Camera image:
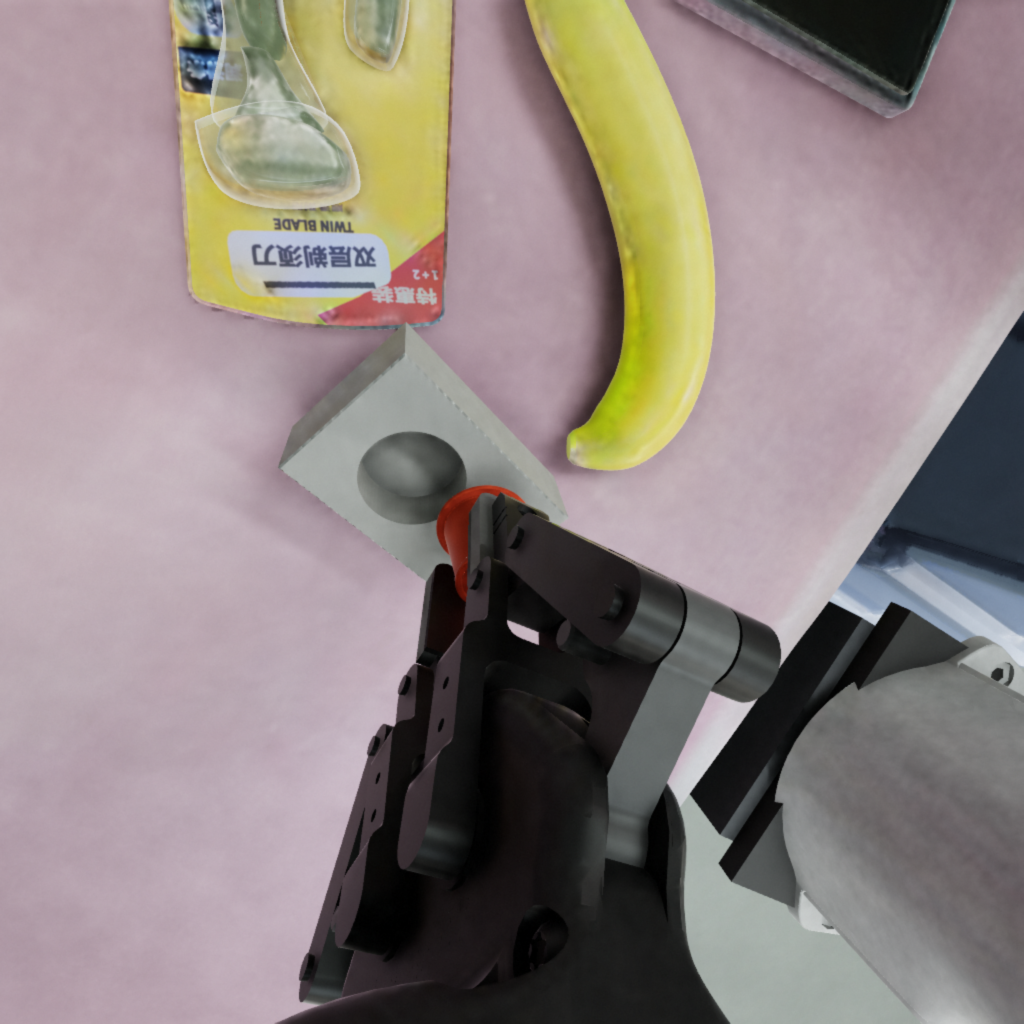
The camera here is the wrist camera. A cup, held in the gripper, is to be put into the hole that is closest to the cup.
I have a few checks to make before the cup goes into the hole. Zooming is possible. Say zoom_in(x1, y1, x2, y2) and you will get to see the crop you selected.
zoom_in(300, 320, 740, 760)
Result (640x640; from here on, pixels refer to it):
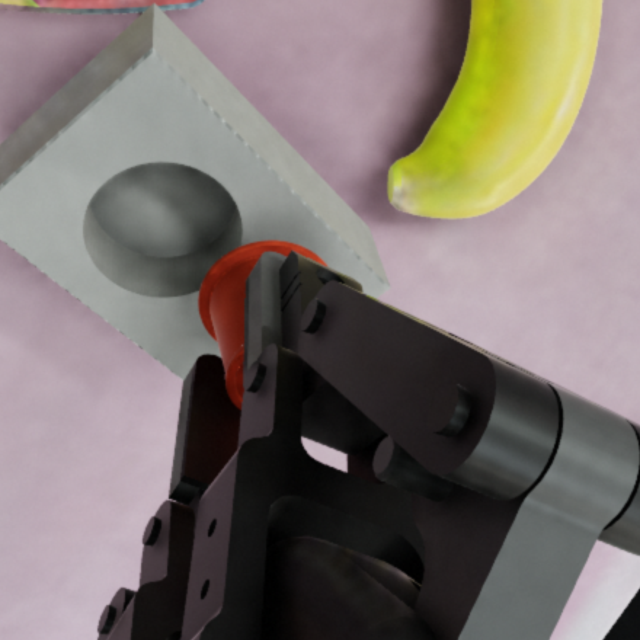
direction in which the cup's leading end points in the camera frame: [-0.12, -0.55, 0.82]
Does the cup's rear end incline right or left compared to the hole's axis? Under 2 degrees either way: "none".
none
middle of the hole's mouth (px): [163, 233]
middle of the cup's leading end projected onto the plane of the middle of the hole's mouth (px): [265, 279]
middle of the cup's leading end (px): [268, 298]
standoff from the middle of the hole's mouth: 7.7 mm
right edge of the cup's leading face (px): [337, 292]
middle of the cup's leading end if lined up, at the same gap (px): [163, 251]
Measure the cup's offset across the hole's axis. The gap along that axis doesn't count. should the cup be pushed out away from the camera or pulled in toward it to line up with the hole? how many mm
pulled in toward the camera, 14.4 mm
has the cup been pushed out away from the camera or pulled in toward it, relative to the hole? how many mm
pushed out away from the camera, 14.4 mm
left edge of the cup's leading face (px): [198, 303]
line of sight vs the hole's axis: 31.0 degrees
